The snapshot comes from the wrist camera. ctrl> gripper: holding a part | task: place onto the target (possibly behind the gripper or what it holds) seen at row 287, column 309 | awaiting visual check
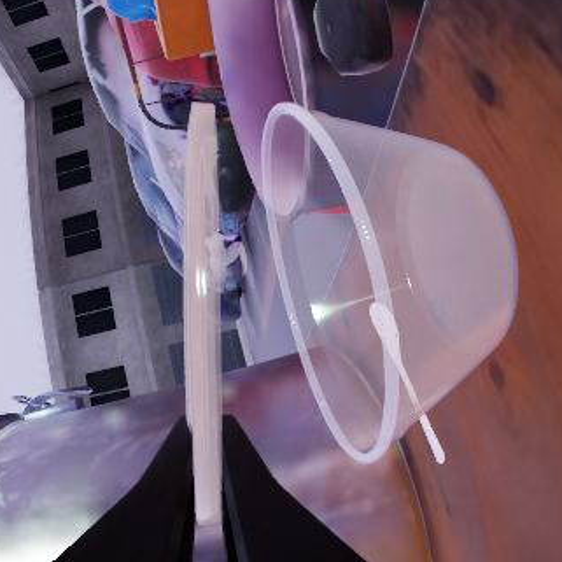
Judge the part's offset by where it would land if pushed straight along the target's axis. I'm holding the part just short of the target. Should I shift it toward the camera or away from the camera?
I should shift it away from the camera.

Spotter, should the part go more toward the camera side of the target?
No

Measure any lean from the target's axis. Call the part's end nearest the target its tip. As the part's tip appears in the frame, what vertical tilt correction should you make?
Tip tilted up

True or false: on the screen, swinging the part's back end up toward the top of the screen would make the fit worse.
True
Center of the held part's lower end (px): (216, 313)
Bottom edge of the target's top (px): (347, 456)
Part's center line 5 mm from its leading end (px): (202, 313)
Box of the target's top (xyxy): [260, 103, 387, 464]
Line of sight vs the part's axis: 89 degrees
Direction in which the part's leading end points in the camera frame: [1.00, -0.01, 0.01]
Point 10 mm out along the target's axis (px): (285, 293)
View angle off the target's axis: 77 degrees
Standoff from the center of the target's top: 37.7 mm
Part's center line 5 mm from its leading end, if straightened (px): (202, 316)
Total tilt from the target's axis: 13 degrees
